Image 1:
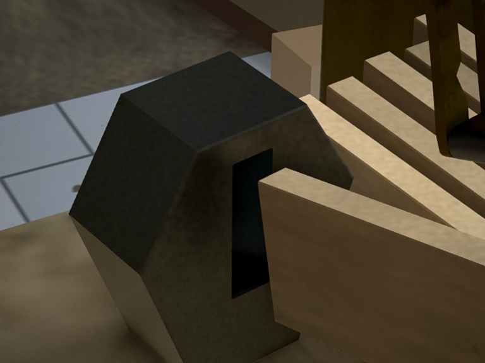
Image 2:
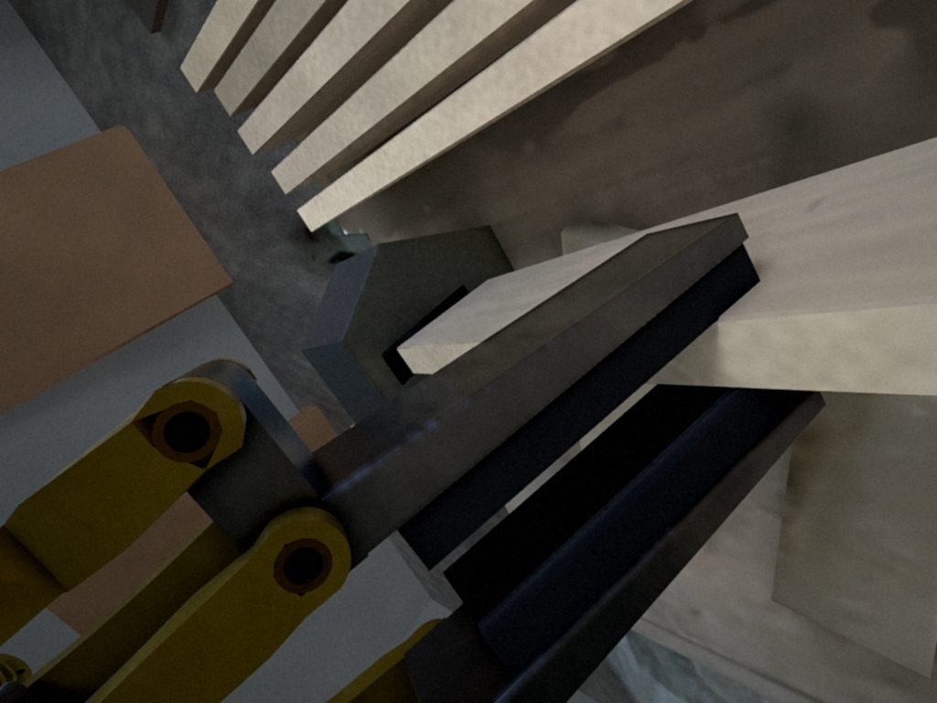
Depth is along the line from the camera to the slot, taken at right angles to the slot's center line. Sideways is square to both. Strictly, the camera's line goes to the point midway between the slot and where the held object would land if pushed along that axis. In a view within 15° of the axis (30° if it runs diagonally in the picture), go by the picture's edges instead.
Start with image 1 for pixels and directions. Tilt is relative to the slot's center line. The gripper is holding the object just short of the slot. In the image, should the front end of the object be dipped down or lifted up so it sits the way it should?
up
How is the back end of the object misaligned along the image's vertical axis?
Tilted up
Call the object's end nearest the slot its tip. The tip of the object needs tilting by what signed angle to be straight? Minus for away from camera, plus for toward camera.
+6.3°
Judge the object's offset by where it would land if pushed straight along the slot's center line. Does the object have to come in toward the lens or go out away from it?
in
